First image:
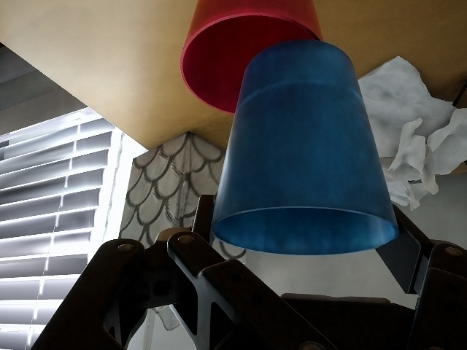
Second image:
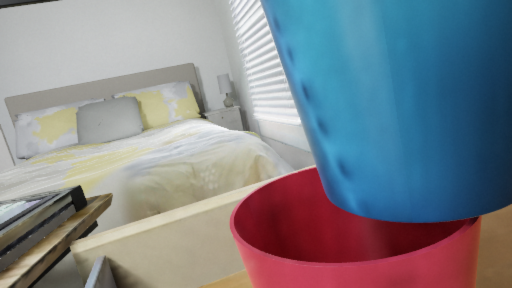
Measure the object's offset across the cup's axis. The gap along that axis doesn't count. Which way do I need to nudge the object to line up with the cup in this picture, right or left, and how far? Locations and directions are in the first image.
Left, 22.9 mm
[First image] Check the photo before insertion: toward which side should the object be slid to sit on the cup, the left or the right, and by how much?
The left, 22.9 mm
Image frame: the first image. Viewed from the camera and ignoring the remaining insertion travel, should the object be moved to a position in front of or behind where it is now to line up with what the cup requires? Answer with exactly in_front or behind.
in_front
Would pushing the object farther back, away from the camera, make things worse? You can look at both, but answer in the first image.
Yes
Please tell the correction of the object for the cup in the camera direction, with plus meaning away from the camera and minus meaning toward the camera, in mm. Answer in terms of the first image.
-3.2 mm
